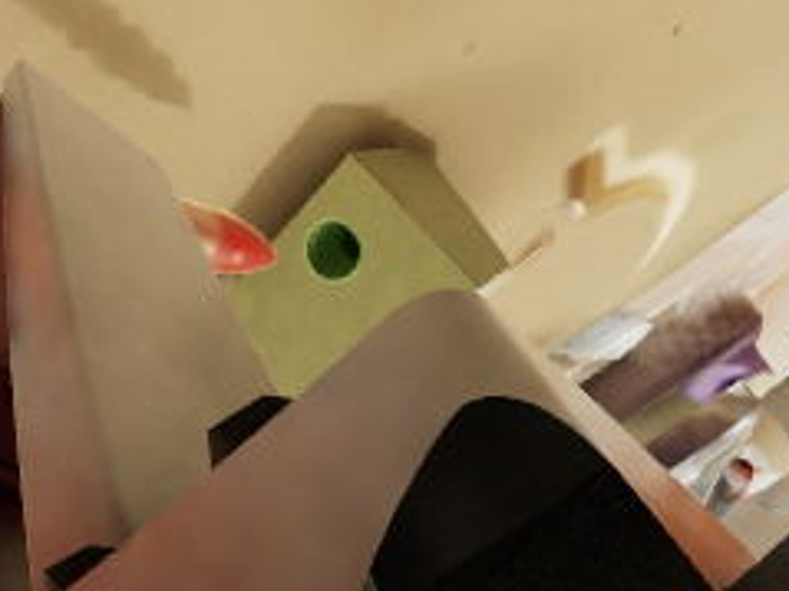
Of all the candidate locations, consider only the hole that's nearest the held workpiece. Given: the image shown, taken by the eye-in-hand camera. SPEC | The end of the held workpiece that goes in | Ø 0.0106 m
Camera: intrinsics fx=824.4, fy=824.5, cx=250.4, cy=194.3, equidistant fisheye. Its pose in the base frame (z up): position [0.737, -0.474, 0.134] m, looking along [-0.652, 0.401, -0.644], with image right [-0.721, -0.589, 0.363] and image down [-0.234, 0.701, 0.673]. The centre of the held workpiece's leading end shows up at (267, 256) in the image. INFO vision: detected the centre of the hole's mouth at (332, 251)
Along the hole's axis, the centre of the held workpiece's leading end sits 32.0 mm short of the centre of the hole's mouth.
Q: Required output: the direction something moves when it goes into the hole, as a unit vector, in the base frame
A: [-0.90, 0.00, -0.43]

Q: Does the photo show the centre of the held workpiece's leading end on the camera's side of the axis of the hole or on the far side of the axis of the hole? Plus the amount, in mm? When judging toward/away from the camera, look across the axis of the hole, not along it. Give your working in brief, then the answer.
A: Leading end at (267, 256), hole at (332, 251)
Gap along the axis ≈ 32.0 mm
Pushed straight in, it lands at (335, 236)
Its miss has a component of 7.1 px towards the camera
Scale that way ≈ 4.02 px/mm
Offset = 7.1 / 4.02 = 1.8 mm
Answer: 1.8 mm to the camera's side

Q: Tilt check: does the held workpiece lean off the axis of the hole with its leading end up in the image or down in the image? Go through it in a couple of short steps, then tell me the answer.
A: Leading end at (267, 256)
20 mm back along its center line: (218, 242)
If it were straight, that would be at (210, 273)
The difference has a component of 26.9 px up in the image
At about 5.92 px/mm, that's 26.9 / 5.92 = 4.5 mm
Its back end leans asin(4.5 / 20) = 13° that way, so its leading end points down in the image
Answer: down

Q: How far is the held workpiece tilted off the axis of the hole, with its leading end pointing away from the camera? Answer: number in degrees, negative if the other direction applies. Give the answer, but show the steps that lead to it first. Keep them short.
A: Leading end at (267, 256)
20 mm back along its center line: (218, 242)
If it were straight, that would be at (210, 273)
The difference has a component of 14.5 px towards the camera
At about 4.94 px/mm, that's 14.5 / 4.94 = 2.9 mm
Its back end leans asin(2.9 / 20) = 8° that way, so its leading end points away from the camera
Answer: 8

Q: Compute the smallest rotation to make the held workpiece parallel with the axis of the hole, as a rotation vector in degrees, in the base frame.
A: [-6, -8, 12]

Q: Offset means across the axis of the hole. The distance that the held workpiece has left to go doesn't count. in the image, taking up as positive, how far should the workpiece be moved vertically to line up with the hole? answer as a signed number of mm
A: -3.0 mm
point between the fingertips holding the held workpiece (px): (37, 182)
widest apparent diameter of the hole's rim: 59 px
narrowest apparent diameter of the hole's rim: 53 px
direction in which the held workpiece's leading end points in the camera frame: [0.43, 0.19, 0.89]
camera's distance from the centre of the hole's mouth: 18.6 cm
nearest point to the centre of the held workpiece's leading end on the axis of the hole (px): (264, 274)
